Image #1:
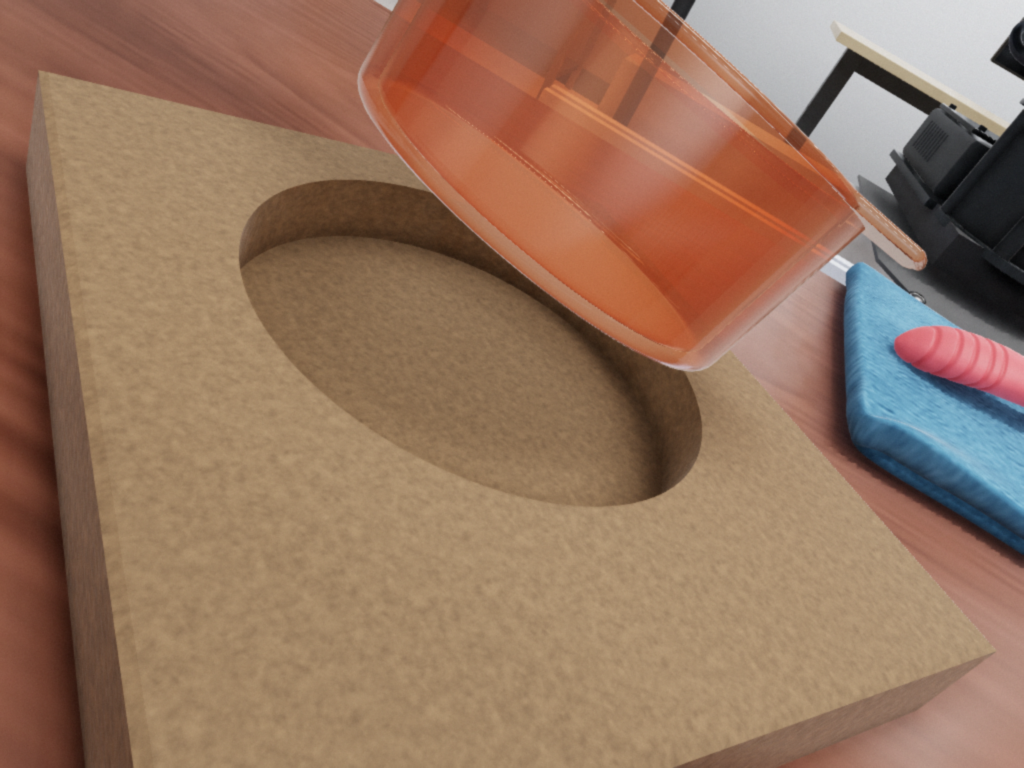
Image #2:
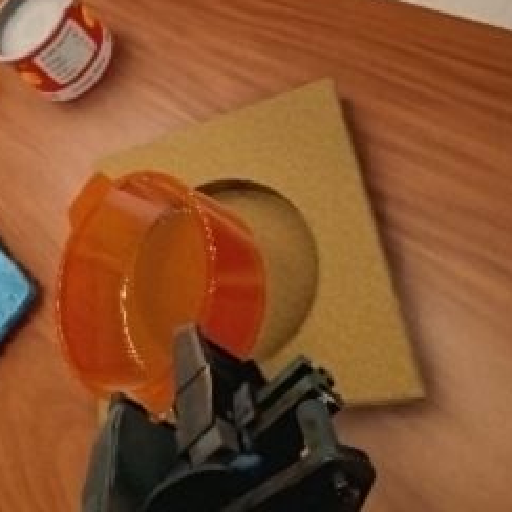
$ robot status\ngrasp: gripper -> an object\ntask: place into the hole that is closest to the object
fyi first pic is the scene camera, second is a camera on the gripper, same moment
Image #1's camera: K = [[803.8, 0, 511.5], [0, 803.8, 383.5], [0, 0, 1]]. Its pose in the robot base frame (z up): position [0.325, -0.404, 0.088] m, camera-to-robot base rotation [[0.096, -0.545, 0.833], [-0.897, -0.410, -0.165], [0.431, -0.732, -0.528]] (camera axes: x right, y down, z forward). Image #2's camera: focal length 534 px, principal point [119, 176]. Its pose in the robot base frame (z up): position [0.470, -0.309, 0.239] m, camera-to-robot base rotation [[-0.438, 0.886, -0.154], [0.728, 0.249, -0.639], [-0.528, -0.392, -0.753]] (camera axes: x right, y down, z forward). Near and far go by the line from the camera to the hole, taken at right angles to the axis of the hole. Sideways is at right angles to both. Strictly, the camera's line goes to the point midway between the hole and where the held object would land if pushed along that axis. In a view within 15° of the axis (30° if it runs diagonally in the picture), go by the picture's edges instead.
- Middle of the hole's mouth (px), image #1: [490, 317]
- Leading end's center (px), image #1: [537, 224]
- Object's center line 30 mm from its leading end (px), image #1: [646, 91]
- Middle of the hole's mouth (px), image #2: [217, 269]
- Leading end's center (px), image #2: [187, 294]
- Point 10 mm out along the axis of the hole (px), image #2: [208, 263]
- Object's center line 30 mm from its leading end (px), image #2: [136, 282]
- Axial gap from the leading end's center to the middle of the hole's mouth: 13.1 mm
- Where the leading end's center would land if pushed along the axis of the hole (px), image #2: [199, 300]
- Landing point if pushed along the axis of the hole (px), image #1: [507, 281]
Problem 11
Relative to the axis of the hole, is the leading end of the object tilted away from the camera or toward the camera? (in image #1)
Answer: Toward
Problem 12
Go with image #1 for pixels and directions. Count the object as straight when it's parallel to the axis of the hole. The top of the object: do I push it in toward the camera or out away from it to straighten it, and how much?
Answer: In toward the camera, 11 degrees
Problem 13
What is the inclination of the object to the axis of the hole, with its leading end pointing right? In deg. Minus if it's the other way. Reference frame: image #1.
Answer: -11
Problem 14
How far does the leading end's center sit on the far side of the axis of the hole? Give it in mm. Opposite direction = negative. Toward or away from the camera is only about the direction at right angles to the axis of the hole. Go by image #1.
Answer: 16.2
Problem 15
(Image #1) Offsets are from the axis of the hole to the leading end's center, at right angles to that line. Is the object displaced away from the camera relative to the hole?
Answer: Yes
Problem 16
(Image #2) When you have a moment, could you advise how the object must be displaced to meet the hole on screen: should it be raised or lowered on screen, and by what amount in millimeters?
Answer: Raised, 16.2 mm
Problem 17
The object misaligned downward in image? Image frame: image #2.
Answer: Yes
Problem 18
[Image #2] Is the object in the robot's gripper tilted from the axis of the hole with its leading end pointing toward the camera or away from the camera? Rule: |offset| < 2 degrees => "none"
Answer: Toward
